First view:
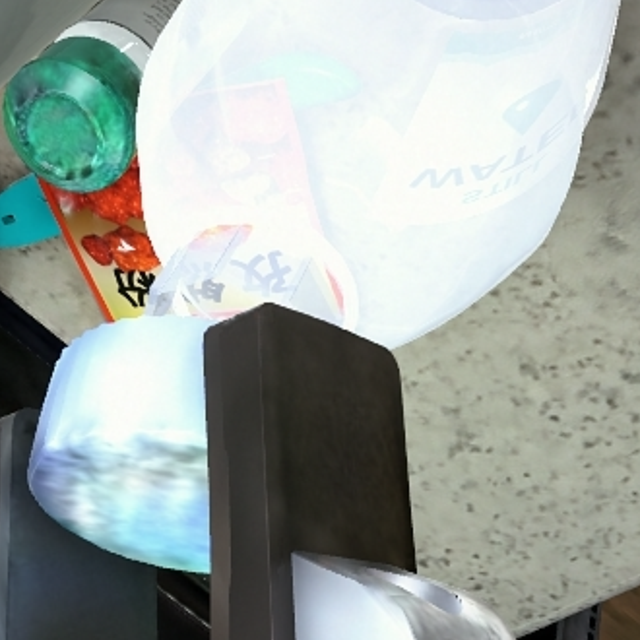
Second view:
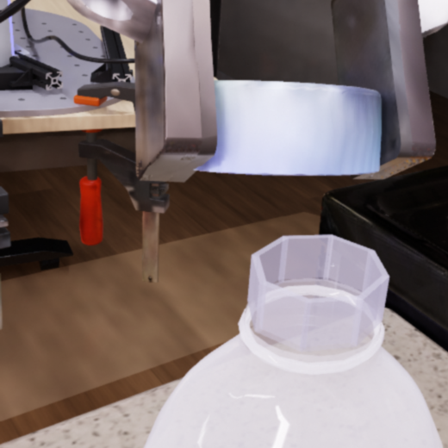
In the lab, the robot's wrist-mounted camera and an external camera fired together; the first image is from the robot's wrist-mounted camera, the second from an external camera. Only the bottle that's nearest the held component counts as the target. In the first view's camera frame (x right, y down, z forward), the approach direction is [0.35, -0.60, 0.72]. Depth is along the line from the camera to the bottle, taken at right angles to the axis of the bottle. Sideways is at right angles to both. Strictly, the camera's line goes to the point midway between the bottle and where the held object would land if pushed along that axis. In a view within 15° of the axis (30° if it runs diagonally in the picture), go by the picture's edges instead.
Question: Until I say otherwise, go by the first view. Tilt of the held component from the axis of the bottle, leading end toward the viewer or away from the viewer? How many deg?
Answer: Toward, 12°
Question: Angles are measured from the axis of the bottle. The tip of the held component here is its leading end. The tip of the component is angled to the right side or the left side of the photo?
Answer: It is angled to the left side.
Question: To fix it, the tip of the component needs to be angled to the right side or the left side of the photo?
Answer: It needs to be angled to the right side.
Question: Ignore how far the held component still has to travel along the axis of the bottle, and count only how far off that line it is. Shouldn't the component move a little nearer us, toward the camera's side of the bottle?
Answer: No
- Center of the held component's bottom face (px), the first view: (199, 400)
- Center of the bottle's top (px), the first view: (227, 353)
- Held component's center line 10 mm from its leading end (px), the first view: (183, 479)
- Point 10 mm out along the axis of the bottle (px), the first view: (202, 398)
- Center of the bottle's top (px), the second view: (320, 265)
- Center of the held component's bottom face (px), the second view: (282, 169)
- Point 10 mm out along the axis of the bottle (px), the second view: (326, 221)
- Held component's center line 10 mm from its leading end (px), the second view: (284, 110)
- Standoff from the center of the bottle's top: 24.8 mm
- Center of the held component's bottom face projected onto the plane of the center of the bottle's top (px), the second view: (270, 293)
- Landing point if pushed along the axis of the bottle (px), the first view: (266, 280)
